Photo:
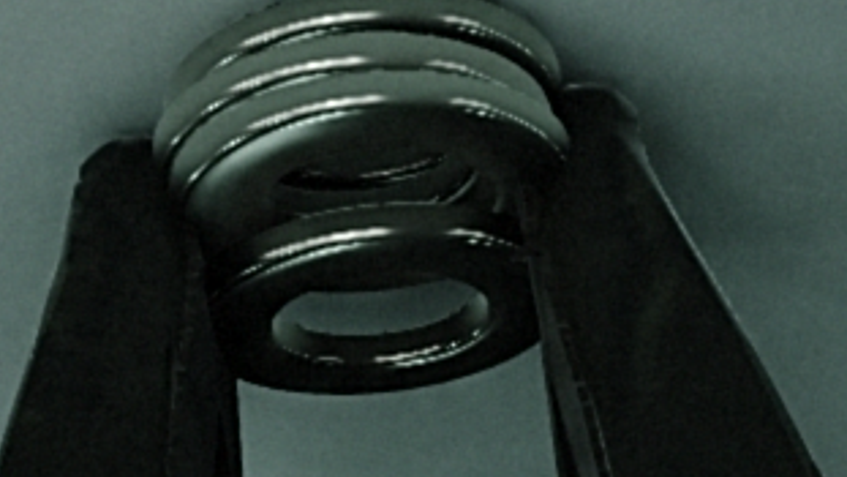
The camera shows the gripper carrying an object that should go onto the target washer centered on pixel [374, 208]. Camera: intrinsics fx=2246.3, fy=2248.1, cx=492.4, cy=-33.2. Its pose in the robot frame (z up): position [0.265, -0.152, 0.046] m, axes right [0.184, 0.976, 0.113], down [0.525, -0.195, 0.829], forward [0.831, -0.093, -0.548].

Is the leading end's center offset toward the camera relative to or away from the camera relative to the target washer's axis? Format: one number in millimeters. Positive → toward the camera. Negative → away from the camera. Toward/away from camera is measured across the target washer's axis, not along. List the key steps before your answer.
Leading end at [377, 288], target washer at [374, 208]
Gap along the axis ≈ 0.3 mm
Pushed straight on, it lands at [377, 282]
Its miss has a component of 73.3 px away from the camera
Scale that way ≈ 9.06 px/mm
Offset = 73.3 / 9.06 = 8.1 mm
Answer: -8.1
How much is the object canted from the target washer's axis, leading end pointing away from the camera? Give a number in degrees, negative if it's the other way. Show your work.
If it were straight, the object would be seen about 64° from end-on
It's seen about 66° from end-on
Its back end leans 66 - 64 = 2° away from the camera, so its leading end points toward the camera
Answer: -2
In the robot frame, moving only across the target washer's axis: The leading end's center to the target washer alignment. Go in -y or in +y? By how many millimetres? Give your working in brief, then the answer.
Move right ≈ 0.2 mm, along [0.19, 0.98, 0.00]
Move away from the camera ≈ -8.1 mm, along [0.98, -0.19, 0.00]
y: 0.2 × 0.98 + -8.1 × -0.19 = 1.7 mm
Answer: +y, 1.7 mm
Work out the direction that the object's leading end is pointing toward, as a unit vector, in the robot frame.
[-0.02, 0.00, -1.00]
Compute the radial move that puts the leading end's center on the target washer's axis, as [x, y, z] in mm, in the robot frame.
[-7.9, 1.7, 0.0]
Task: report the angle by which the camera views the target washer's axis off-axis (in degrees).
63°
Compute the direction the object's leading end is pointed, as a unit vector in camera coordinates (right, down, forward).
[-0.11, -0.84, 0.53]
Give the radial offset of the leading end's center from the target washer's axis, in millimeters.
8.1 mm
